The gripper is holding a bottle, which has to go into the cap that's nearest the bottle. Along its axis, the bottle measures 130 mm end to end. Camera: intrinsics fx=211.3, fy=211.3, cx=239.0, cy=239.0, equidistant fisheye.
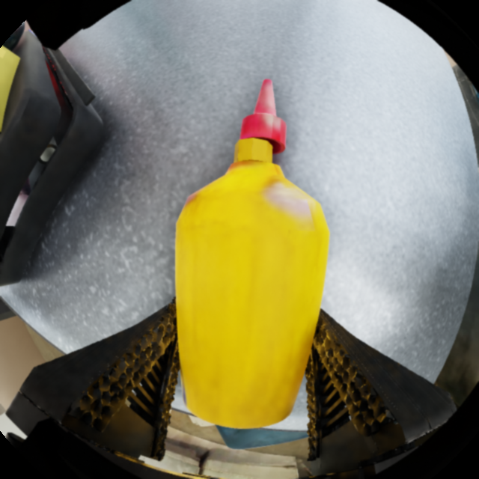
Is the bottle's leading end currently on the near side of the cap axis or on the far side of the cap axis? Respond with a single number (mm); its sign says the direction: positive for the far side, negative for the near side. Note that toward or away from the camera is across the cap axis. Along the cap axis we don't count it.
-2.9
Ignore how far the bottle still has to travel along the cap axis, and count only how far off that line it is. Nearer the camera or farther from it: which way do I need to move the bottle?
Farther from it.
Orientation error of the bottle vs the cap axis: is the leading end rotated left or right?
left
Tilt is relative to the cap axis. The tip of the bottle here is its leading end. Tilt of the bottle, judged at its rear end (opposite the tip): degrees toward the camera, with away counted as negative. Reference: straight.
-2°
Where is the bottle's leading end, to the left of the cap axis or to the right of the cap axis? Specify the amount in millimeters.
3.5 mm left
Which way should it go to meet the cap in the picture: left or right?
Right
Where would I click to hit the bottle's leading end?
(253, 145)
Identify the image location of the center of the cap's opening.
(262, 146)
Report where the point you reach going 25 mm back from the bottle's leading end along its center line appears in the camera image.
(250, 204)
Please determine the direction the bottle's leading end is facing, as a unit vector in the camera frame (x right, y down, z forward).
[0.07, -1.00, -0.05]
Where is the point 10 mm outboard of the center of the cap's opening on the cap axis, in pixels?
(259, 167)
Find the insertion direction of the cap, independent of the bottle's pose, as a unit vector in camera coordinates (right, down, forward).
[0.13, -0.99, -0.03]
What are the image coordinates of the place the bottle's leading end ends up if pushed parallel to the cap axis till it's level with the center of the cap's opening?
(254, 142)
